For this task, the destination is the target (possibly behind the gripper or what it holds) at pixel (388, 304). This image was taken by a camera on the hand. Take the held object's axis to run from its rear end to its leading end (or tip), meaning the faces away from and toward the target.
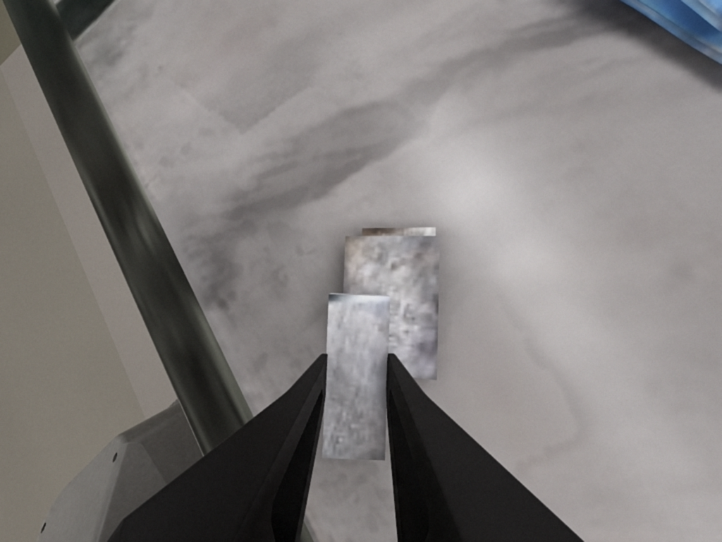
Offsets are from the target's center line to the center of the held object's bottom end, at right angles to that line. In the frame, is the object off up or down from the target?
down
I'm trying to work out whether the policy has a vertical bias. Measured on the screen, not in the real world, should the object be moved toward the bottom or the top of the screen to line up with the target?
Top
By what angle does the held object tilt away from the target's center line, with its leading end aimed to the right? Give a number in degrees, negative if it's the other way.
-10.5
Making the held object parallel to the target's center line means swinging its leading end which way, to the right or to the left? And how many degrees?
Right, 10.5 degrees
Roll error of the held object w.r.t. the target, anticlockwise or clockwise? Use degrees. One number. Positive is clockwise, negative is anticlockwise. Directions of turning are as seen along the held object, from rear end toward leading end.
0.2
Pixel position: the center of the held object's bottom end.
(356, 369)
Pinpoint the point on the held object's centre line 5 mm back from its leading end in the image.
(356, 373)
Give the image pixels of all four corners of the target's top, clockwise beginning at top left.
(344, 235), (440, 235), (437, 381), (339, 370)
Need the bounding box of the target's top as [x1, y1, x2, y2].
[339, 235, 440, 381]
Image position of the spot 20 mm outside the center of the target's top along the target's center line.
(385, 309)
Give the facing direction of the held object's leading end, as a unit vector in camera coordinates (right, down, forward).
[0.01, 0.03, 1.00]
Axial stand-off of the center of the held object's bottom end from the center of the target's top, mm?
Can't tell exactly from nearly end-on: about 8 to 21 mm. A side view would help.
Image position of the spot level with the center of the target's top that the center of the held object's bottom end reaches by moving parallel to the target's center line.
(361, 361)
